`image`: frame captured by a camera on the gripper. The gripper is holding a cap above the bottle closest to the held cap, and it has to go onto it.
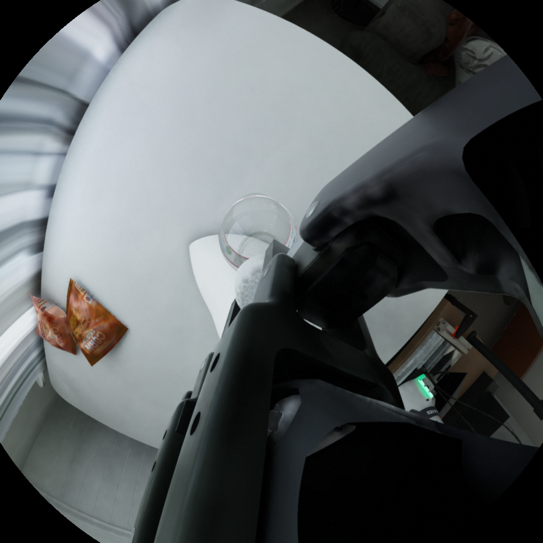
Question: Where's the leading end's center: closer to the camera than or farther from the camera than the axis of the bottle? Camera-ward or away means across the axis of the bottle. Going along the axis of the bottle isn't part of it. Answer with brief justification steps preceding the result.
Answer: Leading end at [264, 281], bottle at [261, 259]
Gap along the axis ≈ 25.5 mm
Pushed straight on, it lands at [262, 262]
Its miss has a component of 3.3 px farther from the camera
Scale that way ≈ 1.66 px/mm
Offset = 3.3 / 1.66 = 2.0 mm
Answer: Farther

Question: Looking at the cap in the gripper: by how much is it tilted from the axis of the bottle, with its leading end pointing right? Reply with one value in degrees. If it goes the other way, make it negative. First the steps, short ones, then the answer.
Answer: Leading end at [264, 281]
10 mm back along its center line: [268, 293]
If it were straight, that would be at [266, 291]
The difference has a component of 1.5 px right
At about 2.38 px/mm, that's 1.5 / 2.38 = 0.6 mm
Its rear end leans asin(0.6 / 10) = 3° that way, so its leading end points left
Answer: -3
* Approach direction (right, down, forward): [-0.09, -0.38, 0.92]
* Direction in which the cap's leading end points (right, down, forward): [-0.17, -0.47, 0.87]
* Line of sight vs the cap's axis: 32°
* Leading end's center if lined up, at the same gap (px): [263, 277]
